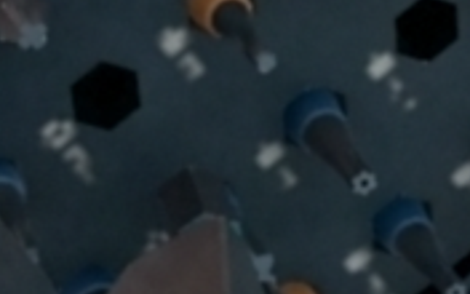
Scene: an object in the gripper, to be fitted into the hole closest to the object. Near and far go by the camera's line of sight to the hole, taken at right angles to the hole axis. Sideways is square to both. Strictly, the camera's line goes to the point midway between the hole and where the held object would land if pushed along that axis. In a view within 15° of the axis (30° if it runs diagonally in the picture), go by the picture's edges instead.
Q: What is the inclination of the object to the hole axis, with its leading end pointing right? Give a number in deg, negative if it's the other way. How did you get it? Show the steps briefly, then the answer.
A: Leading end at (189, 194)
10 mm back along its center line: (209, 248)
If it were straight, that would be at (220, 243)
The difference has a component of 12.1 px left
At about 10.59 px/mm, that's 12.1 / 10.59 = 1.1 mm
Its rear end leans asin(1.1 / 10) = 6° that way, so its leading end points right
Final answer: +6
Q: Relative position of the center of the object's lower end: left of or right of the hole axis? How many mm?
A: Right, 1.9 mm
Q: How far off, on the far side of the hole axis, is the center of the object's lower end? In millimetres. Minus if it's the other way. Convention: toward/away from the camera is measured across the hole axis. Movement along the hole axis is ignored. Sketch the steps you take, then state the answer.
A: Leading end at (189, 194), hole at (106, 96)
Gap along the axis ≈ 10.8 mm
Pushed straight in, it lands at (159, 146)
Its miss has a component of 71.1 px away from the camera
Scale that way ≈ 8.43 px/mm
Offset = 71.1 / 8.43 = 8.4 mm
Final answer: +8.4
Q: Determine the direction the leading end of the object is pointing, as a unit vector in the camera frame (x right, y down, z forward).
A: [-0.15, -0.42, 0.89]
